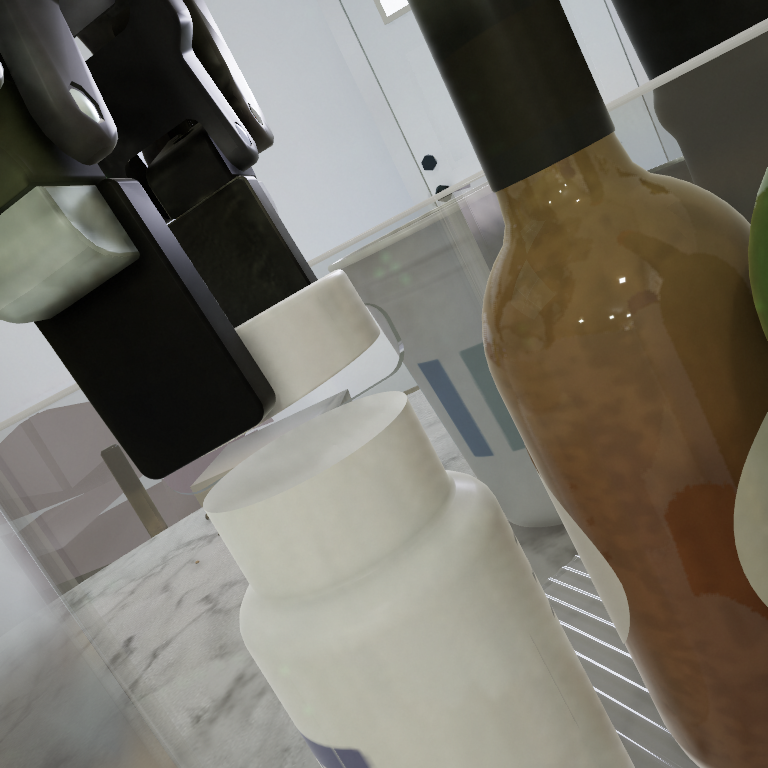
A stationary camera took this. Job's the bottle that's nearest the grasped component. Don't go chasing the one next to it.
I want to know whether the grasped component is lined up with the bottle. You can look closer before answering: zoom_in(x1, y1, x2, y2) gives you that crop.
zoom_in(80, 160, 520, 600)
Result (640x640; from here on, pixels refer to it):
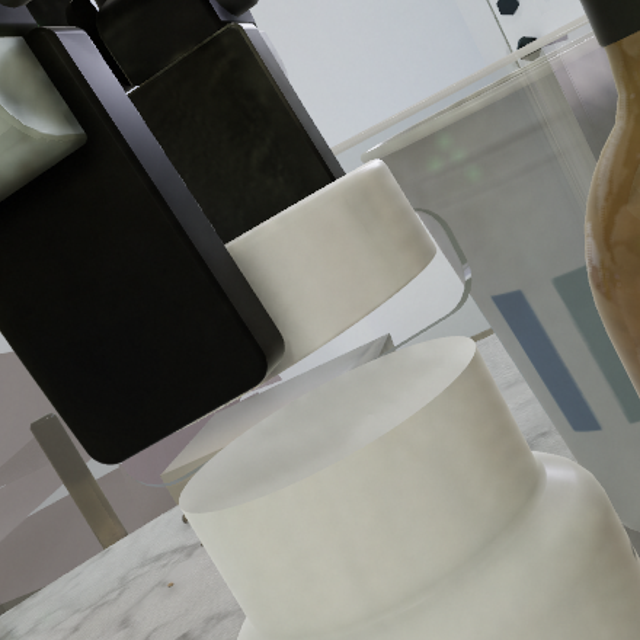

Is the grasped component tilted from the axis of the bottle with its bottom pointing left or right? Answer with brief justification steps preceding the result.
Bottom at (273, 348)
10 mm back along its center line: (229, 278)
If it were straight, that would be at (233, 277)
The difference has a component of 3.5 px left
At about 8.42 px/mm, that's 3.5 / 8.42 = 0.4 mm
Its upper end leans asin(0.4 / 10) = 2° that way, so its bottom points right
Final answer: right

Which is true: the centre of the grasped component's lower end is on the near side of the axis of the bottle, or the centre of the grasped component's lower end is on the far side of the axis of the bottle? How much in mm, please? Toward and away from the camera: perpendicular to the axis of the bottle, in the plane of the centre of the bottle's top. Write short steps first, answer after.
Bottom at (273, 348), bottle at (327, 416)
Gap along the axis ≈ 10.3 mm
Pushed straight on, it lands at (314, 420)
Its miss has a component of 3.3 px to the far side
Scale that way ≈ 1.77 px/mm
Offset = 3.3 / 1.77 = 1.9 mm
Final answer: far side, 1.9 mm

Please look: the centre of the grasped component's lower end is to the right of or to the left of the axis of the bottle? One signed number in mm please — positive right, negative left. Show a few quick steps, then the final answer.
Bottom at (273, 348), bottle at (327, 416)
Gap along the axis ≈ 10.3 mm
Pushed straight on, it lands at (314, 420)
Its miss has a component of 13.8 px left
Scale that way ≈ 8.2 px/mm
Offset = 13.8 / 8.2 = 1.7 mm
Final answer: -1.7

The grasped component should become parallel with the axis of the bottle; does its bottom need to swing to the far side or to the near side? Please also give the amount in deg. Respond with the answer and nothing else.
far side, 1 deg

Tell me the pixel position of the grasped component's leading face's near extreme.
(285, 373)

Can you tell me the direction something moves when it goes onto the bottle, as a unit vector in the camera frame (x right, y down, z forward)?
[0.46, 0.87, 0.20]

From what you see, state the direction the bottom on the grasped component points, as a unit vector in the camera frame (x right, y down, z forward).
[0.50, 0.85, 0.18]

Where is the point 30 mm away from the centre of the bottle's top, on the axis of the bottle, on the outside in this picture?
(204, 198)
